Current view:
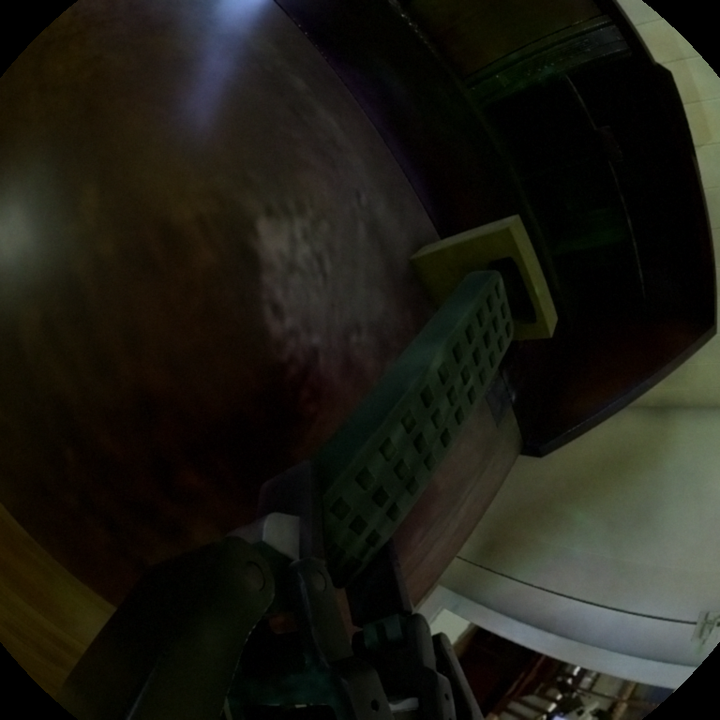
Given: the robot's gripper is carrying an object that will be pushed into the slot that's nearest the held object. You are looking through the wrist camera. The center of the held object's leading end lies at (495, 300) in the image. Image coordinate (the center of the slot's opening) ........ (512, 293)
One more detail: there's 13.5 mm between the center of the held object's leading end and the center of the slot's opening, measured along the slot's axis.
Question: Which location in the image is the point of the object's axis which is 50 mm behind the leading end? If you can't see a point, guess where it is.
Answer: (460, 356)
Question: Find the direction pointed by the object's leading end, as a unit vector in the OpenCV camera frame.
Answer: [0.61, -0.65, 0.46]
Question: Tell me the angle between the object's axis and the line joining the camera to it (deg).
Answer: 39°
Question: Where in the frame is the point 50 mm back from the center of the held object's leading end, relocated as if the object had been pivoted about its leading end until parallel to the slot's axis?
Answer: (460, 356)
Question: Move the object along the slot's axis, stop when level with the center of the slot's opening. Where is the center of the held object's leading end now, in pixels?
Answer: (501, 289)
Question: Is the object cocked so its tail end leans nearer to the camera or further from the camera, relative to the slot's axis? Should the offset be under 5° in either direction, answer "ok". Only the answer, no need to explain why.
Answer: ok
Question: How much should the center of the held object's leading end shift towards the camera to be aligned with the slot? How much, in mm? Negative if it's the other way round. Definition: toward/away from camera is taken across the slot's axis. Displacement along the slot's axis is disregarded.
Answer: 1.7
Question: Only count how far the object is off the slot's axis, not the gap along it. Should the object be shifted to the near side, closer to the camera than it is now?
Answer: Yes
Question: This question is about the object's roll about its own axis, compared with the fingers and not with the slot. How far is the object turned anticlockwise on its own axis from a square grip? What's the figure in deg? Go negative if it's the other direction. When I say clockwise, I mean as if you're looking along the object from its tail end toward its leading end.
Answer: -7
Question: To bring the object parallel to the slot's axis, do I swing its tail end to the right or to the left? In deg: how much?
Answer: 0°
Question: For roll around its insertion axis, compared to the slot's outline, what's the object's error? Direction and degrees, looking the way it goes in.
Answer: Clockwise 9°
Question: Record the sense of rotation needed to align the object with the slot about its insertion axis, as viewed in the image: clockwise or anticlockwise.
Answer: anticlockwise
